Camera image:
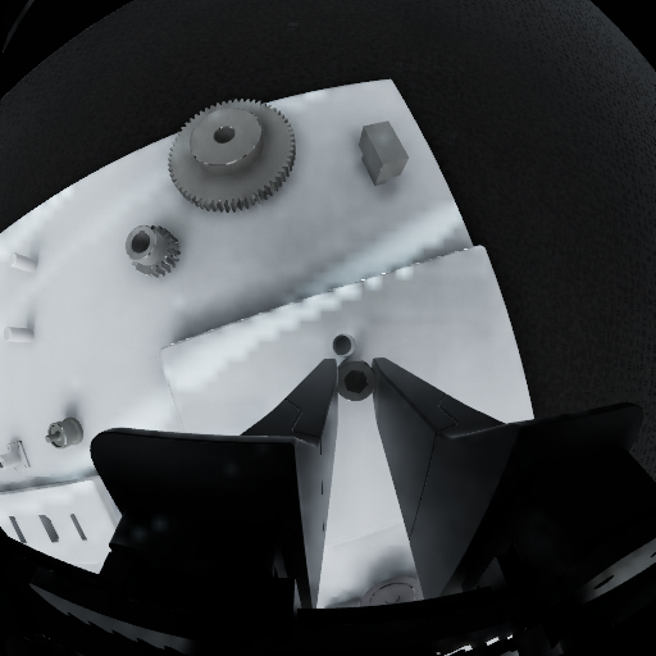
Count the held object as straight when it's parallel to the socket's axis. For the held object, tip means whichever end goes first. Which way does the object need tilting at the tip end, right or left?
Left

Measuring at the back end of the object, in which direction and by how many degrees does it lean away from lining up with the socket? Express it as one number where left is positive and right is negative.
+2°

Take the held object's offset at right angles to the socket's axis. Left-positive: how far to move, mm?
2.0 mm

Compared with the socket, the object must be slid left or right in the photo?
Left

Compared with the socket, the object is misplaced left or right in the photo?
Right

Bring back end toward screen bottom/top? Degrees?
Toward screen top, 5°

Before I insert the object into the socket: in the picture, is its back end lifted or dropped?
Dropped

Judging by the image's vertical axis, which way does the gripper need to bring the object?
Up
